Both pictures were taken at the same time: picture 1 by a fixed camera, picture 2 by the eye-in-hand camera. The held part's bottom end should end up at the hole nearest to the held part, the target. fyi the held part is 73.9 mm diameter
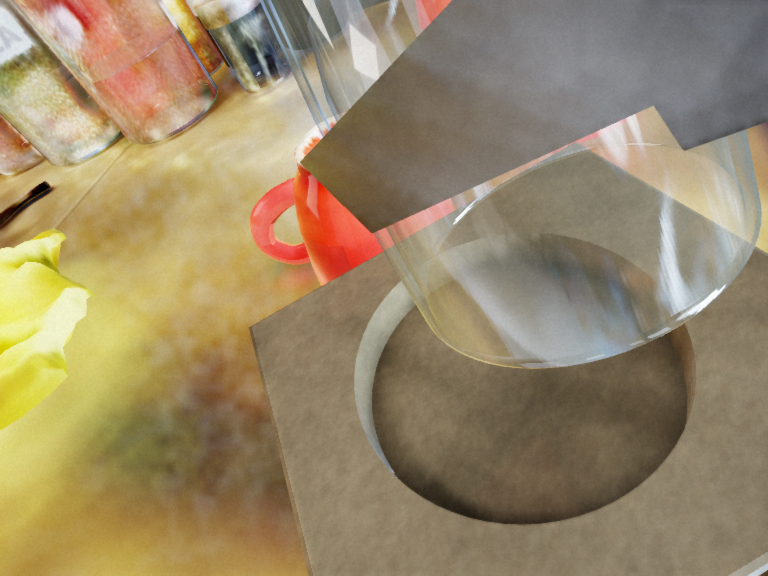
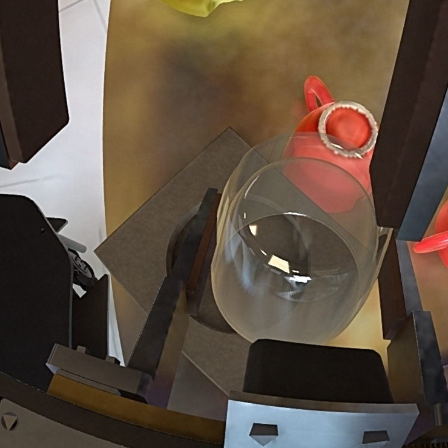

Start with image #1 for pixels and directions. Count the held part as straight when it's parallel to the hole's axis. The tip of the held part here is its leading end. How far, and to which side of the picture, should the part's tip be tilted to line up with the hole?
12° to the left
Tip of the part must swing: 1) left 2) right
1
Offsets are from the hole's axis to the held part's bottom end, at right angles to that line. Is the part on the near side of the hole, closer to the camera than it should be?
No
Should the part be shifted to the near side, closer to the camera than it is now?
Yes
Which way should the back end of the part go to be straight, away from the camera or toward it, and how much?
Toward the camera, 7 degrees.
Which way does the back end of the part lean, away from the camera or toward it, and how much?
Away from the camera, 7 degrees.
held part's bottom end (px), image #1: [560, 241]
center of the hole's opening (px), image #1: [503, 348]
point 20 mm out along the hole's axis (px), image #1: [488, 296]
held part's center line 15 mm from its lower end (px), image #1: [539, 192]
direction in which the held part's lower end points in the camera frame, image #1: [0.51, 0.67, 0.54]
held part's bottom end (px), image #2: [288, 277]
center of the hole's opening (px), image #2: [237, 262]
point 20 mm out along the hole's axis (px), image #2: [234, 257]
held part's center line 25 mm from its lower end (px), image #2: [294, 259]
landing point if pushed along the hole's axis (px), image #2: [287, 279]
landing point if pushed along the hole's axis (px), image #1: [562, 268]
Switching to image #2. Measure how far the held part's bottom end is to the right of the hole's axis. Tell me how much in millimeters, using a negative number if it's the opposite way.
26
